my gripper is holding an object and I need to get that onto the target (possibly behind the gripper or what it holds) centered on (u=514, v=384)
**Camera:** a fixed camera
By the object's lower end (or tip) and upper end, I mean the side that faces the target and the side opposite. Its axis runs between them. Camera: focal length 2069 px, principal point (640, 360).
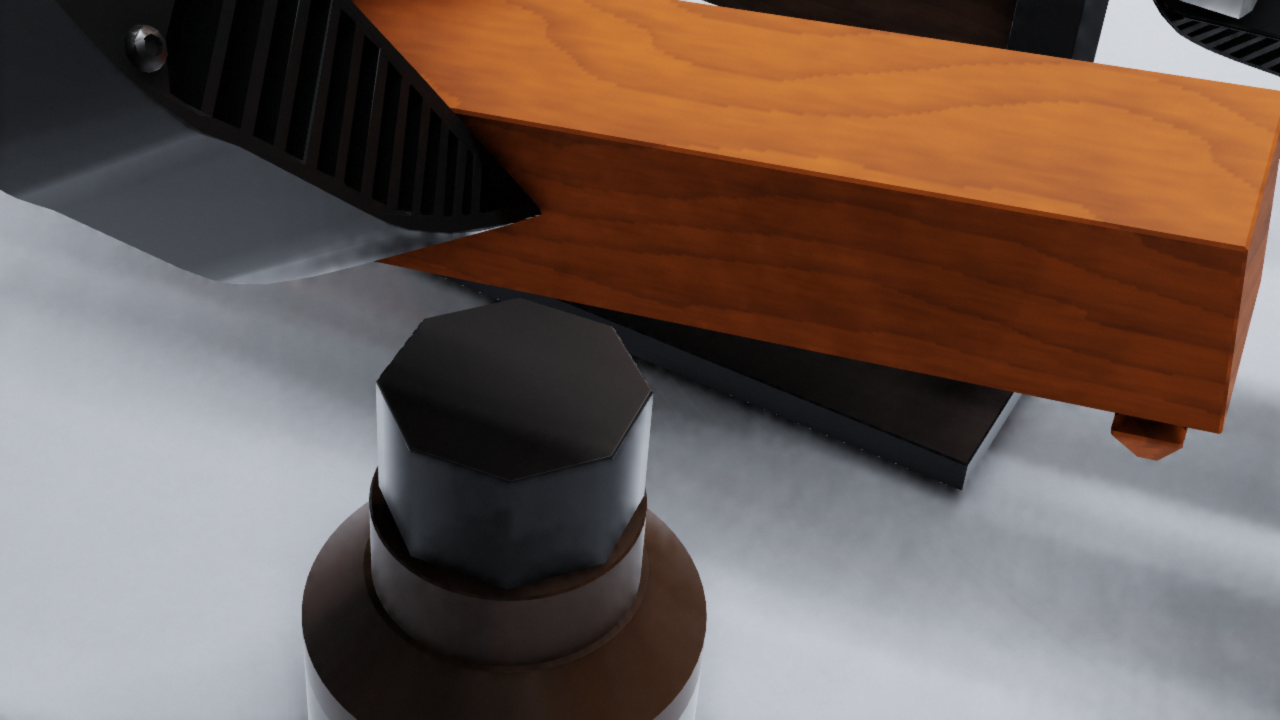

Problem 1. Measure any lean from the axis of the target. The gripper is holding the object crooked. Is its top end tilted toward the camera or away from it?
toward
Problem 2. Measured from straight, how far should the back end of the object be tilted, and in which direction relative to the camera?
7°, away from the camera
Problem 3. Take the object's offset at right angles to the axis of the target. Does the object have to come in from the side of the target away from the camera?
No
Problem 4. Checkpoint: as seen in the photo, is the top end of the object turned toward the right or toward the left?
left
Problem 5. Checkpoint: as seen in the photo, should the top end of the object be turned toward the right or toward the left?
right
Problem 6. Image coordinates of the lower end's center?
(510, 313)
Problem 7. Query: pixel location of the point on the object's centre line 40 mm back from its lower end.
(440, 40)
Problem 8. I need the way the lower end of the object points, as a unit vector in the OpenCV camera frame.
[0.12, 0.65, 0.75]
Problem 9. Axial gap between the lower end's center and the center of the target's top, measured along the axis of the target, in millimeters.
12 mm
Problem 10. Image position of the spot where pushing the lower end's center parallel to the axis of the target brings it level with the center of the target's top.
(507, 394)
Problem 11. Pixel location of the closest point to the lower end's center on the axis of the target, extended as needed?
(516, 303)
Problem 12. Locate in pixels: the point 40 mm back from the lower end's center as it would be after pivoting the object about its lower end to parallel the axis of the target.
(518, 6)
